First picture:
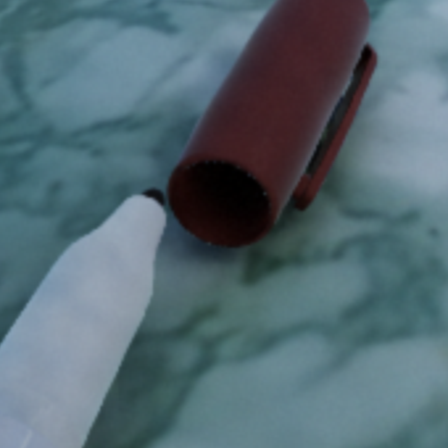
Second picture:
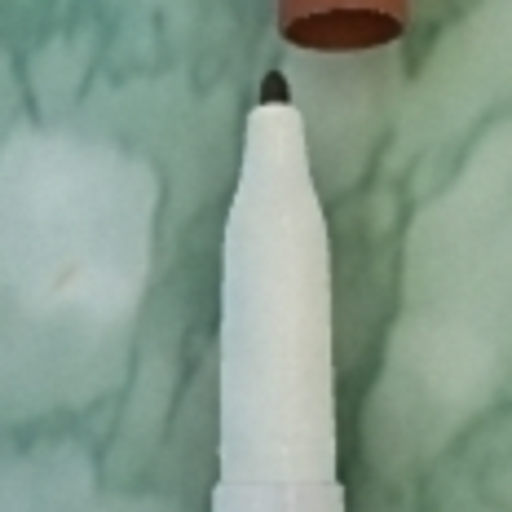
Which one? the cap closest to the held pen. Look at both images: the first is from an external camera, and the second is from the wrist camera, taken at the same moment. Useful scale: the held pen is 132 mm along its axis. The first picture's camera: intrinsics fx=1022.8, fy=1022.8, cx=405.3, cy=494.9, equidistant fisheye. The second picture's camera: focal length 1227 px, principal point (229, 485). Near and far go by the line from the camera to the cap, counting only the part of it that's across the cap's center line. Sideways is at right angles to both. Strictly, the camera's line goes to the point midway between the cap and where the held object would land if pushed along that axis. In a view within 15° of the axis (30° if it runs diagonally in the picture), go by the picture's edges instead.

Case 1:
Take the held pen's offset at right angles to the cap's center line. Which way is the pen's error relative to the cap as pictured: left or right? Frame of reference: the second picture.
Left
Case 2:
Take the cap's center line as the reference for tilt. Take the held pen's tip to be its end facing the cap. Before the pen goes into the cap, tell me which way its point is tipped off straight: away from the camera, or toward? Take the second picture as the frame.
Away
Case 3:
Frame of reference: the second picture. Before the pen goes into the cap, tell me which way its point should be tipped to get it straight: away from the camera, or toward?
Toward
